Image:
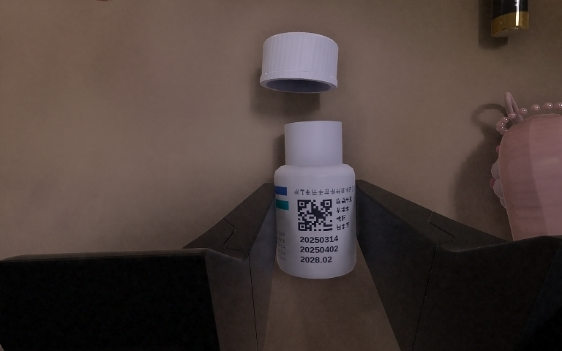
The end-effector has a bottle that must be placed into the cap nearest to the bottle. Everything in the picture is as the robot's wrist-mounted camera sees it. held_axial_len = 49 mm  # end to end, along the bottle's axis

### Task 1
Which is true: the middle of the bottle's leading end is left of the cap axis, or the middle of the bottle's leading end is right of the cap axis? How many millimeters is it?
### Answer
right, 5.5 mm

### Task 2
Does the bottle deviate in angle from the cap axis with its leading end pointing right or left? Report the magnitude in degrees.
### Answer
left, 5°

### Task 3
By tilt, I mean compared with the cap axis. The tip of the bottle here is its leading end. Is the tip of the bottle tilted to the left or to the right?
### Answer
The tip is tilted to the left.

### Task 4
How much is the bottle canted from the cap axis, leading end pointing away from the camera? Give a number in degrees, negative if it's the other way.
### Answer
+1
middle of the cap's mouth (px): [298, 86]
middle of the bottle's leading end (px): [312, 124]
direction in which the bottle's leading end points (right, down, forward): [-0.03, -1.00, -0.07]
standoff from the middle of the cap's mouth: 11.5 mm
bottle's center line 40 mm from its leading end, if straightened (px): [304, 240]
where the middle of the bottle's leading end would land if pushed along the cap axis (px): [315, 88]
